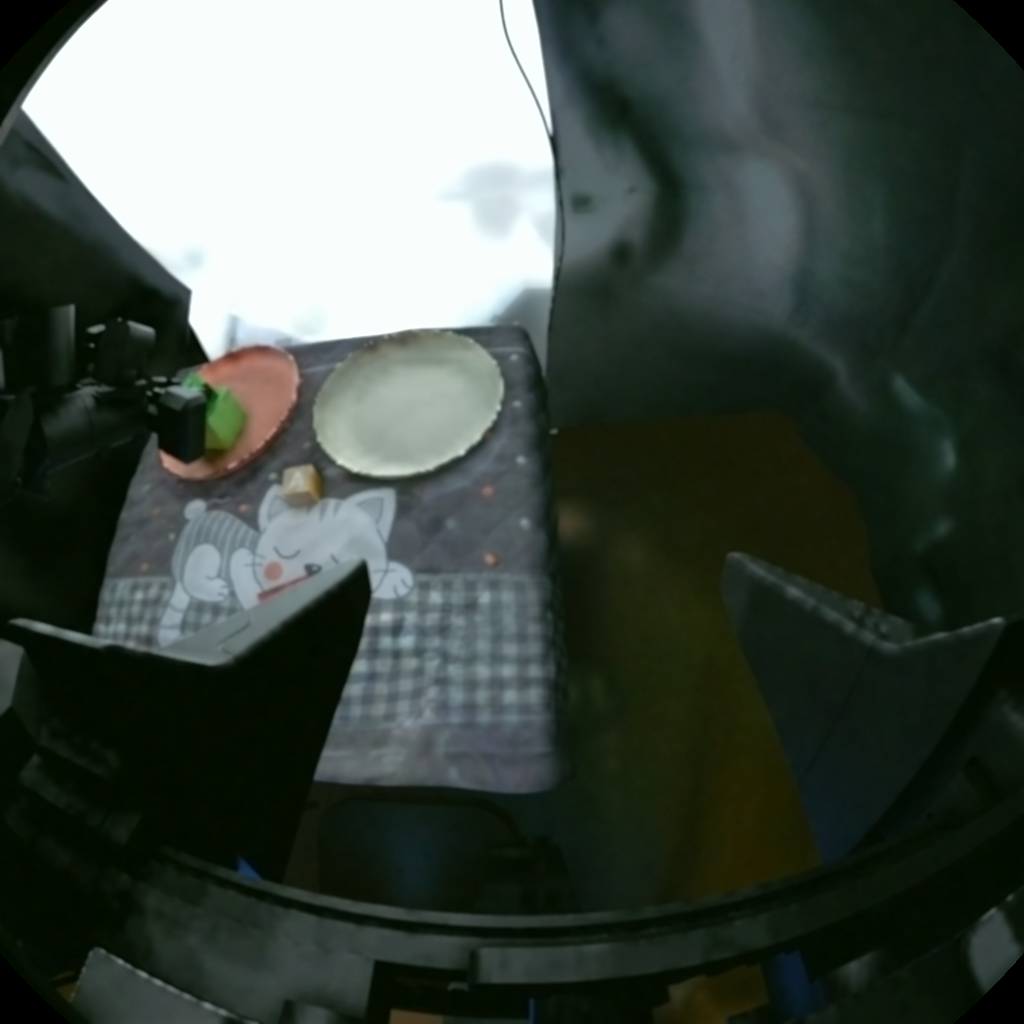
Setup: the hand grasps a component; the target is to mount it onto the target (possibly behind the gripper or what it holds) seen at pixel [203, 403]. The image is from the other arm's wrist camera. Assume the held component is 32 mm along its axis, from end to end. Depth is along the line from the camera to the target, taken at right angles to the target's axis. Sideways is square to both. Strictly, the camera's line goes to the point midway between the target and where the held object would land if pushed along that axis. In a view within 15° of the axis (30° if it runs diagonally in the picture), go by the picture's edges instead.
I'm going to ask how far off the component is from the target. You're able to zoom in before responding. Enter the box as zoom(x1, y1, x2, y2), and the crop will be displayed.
zoom(140, 350, 250, 460)
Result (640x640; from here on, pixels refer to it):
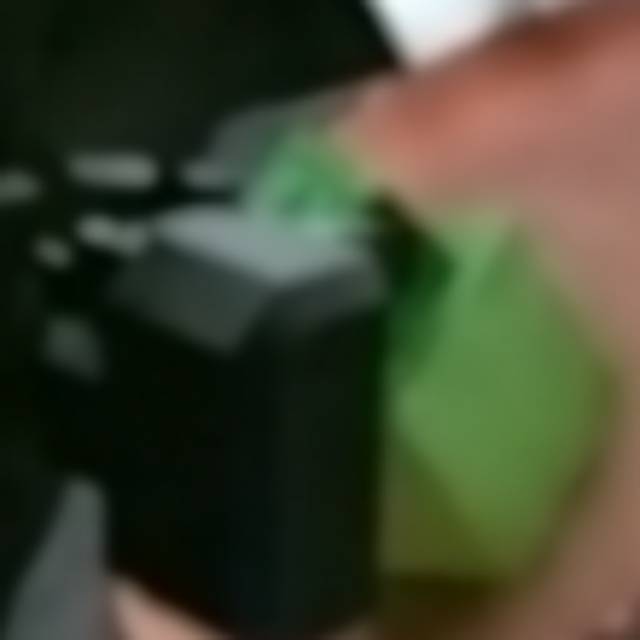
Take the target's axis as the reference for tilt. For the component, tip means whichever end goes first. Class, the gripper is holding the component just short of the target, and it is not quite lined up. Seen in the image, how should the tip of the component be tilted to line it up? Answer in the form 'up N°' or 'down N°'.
down 6°
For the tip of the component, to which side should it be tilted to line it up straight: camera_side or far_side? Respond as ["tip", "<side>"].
["tip", "camera_side"]
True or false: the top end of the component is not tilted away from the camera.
True
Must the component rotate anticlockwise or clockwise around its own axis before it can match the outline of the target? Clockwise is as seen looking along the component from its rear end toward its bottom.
Anticlockwise
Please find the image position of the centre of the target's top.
[367, 313]
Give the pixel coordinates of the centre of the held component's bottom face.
[372, 300]
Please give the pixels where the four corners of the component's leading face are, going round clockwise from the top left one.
[381, 202], [469, 267], [365, 402], [280, 332]
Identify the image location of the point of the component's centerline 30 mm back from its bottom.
[291, 222]
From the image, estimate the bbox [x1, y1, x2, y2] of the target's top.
[224, 213, 514, 422]
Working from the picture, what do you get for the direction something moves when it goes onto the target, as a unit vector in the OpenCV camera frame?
[0.02, 0.45, 0.89]
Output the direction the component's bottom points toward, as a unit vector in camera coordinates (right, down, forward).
[-0.03, 0.28, 0.96]
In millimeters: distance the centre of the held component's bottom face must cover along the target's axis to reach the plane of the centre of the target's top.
5.6 mm
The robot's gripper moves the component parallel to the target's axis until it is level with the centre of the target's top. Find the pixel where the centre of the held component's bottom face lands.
[386, 318]
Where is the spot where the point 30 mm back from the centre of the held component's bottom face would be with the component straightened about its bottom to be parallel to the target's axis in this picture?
[295, 197]
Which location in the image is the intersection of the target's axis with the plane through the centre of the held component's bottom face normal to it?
[352, 294]
